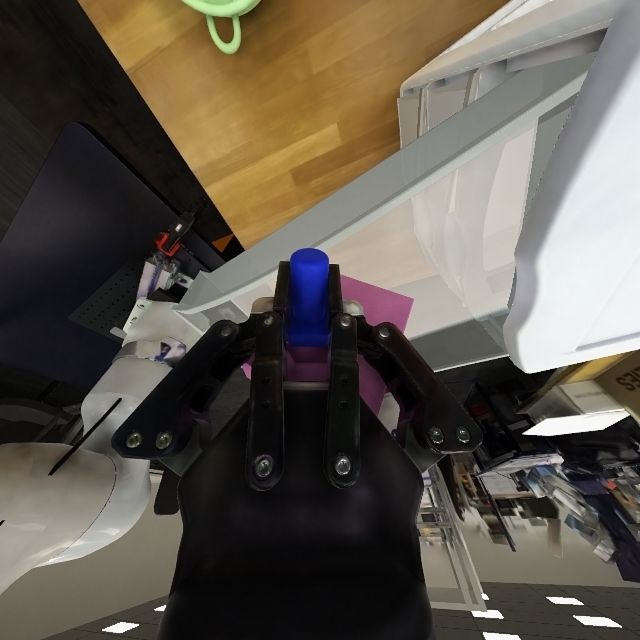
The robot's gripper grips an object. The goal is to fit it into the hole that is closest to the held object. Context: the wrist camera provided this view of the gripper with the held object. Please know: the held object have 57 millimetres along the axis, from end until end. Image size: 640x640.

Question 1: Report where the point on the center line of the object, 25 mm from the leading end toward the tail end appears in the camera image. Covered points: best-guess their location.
(309, 299)
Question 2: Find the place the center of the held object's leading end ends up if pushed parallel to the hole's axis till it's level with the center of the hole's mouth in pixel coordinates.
(308, 326)
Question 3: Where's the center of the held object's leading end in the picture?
(308, 324)
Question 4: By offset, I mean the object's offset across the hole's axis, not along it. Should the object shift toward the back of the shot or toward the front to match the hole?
Toward the front
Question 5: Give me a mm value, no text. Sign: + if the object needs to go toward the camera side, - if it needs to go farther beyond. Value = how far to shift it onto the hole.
10.7
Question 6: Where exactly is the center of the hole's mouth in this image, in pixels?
(314, 336)
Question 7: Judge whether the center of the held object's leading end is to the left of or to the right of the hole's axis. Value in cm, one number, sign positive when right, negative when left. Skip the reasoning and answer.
-0.43
